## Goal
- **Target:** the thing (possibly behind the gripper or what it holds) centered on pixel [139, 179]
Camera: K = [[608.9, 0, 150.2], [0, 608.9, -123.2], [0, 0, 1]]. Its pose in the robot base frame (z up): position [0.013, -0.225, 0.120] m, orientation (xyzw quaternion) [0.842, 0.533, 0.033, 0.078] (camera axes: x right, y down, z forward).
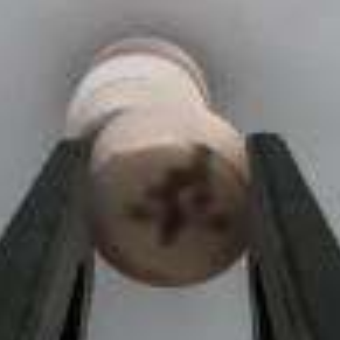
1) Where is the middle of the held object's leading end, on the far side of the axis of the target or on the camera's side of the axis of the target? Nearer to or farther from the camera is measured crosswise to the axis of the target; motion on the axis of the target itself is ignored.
Camera's side
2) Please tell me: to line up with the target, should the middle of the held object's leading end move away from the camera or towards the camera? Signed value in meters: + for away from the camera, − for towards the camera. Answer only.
0.0030
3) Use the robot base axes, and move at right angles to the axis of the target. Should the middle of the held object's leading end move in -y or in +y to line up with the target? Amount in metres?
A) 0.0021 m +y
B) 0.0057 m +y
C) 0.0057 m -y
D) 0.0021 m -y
C
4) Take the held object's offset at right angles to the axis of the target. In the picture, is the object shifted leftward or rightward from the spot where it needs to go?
It's shifted rightward.
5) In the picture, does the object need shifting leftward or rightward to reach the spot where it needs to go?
It needs shifting leftward.
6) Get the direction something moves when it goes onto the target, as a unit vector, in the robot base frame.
[0.00, 0.00, -1.00]
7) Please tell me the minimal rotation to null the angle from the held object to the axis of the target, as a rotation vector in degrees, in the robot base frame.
[-2, -2, 0]
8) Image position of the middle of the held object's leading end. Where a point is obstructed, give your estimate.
(169, 171)
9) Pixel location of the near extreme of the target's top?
(141, 106)
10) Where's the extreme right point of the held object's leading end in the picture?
(251, 175)
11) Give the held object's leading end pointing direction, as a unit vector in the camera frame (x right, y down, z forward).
[0.04, -0.21, 0.98]
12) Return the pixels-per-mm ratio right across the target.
6.1
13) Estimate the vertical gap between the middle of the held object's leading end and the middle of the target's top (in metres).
0.0018
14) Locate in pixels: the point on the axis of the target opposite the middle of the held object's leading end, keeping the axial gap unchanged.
(138, 186)
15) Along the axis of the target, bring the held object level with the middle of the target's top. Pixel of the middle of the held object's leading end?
(169, 164)
